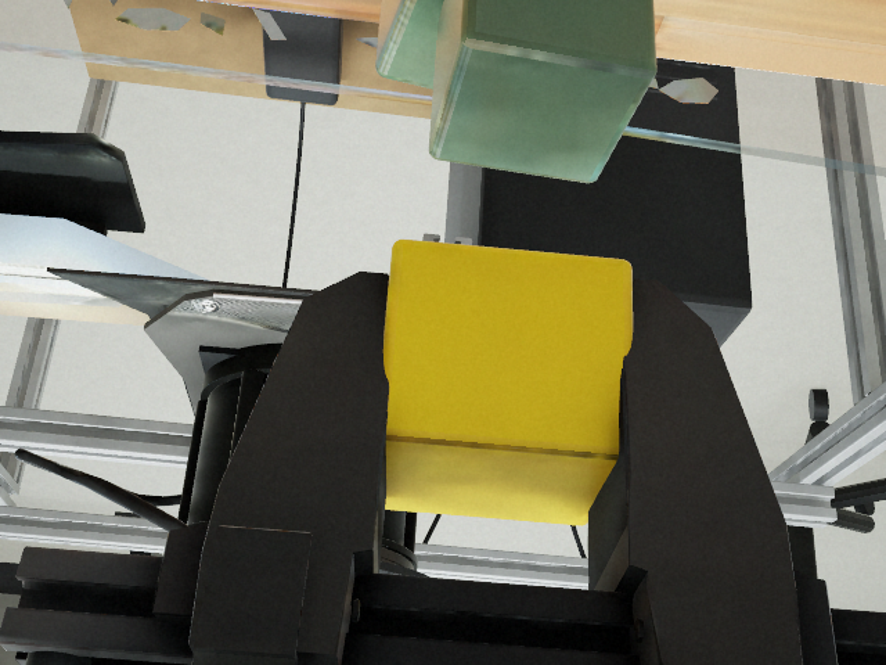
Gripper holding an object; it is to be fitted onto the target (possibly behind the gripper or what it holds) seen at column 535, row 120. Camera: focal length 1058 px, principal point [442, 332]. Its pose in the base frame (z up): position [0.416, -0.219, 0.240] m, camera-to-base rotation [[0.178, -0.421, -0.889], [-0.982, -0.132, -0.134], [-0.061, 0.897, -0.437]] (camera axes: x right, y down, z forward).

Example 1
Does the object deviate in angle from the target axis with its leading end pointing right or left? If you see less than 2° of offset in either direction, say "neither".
neither
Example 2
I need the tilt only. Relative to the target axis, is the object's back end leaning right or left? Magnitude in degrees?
0°
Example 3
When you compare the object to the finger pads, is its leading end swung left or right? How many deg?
0°
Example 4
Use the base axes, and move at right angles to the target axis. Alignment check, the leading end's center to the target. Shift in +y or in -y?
-y
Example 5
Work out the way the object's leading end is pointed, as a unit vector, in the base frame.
[0.00, 0.00, -1.00]
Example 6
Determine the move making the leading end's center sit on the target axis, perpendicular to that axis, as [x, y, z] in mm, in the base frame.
[-2.8, -4.8, 0.0]
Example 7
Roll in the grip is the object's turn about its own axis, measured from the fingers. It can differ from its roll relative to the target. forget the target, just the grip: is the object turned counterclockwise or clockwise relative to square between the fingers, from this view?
clockwise
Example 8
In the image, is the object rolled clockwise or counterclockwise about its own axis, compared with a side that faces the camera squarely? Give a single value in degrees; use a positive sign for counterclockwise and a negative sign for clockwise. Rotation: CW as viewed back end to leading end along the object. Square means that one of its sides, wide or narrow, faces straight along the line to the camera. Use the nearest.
-6
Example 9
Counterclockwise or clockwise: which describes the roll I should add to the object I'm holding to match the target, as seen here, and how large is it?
Clockwise, 6°.
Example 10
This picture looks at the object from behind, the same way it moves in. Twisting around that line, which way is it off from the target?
Counterclockwise.
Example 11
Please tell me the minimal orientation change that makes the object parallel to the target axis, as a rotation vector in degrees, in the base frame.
[0, 0, 0]
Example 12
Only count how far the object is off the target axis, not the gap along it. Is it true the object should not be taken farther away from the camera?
No
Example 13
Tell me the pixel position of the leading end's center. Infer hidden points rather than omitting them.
[500, 300]
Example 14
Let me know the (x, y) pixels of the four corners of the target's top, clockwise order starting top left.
[462, 38], [661, 72], [595, 188], [426, 162]
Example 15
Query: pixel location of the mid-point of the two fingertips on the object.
[501, 324]
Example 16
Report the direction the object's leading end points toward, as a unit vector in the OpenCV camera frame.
[0.07, -0.90, 0.44]
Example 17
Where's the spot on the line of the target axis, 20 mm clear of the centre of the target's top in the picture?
[532, 233]
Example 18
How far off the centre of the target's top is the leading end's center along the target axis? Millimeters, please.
33 mm
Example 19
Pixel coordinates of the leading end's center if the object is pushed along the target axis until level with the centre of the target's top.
[508, 104]
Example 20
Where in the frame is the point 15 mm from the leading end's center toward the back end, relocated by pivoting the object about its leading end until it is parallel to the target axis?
[496, 403]
